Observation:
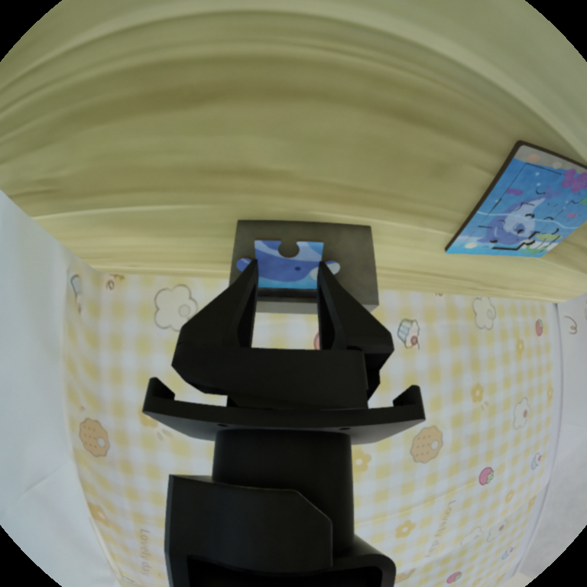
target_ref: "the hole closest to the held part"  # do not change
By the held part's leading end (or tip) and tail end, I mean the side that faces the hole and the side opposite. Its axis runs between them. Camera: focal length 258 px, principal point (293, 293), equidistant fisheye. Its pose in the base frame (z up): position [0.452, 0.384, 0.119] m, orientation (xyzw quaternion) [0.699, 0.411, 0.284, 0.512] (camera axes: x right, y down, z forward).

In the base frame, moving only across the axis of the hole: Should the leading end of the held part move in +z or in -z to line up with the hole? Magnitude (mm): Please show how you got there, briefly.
Move right ≈ 3.6 mm, along [0.53, 0.85, 0.02]
Move away from the camera ≈ -1.7 mm, along [0.01, 0.02, -1.00]
z: 3.6 × 0.02 + -1.7 × -1.0 = 1.8 mm
Final answer: 1.8 mm +z
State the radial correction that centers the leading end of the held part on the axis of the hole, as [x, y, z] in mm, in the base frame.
[1.9, 3.0, 1.8]
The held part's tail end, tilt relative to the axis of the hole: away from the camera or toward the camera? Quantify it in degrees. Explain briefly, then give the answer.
If it were straight, the held part would be seen about 20° from end-on
It's seen about 43° from end-on
Its tail end leans 43 - 20 = 23° away from the camera, so its leading end points toward the camera
Final answer: 23° away
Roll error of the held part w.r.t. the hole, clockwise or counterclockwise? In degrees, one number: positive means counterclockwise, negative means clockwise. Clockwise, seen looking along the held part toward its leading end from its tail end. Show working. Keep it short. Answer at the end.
Across its leading end, its midline runs from (258, 286) to (316, 287)
Matched to the hole, that would run from (258, 285) to (316, 287)
So it's rolled about 0°
Final answer: 0
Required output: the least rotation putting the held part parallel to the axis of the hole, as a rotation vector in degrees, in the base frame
[12, 20, 0]
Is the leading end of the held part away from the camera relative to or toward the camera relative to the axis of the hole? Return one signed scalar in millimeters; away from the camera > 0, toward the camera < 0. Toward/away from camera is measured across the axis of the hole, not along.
1.7
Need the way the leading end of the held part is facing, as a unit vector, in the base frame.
[0.78, -0.48, 0.40]
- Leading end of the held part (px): (287, 286)
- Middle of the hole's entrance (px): (292, 293)
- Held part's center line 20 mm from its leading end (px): (288, 264)
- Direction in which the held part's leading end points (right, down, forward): [-0.04, 0.67, 0.75]
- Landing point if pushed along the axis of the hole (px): (287, 290)
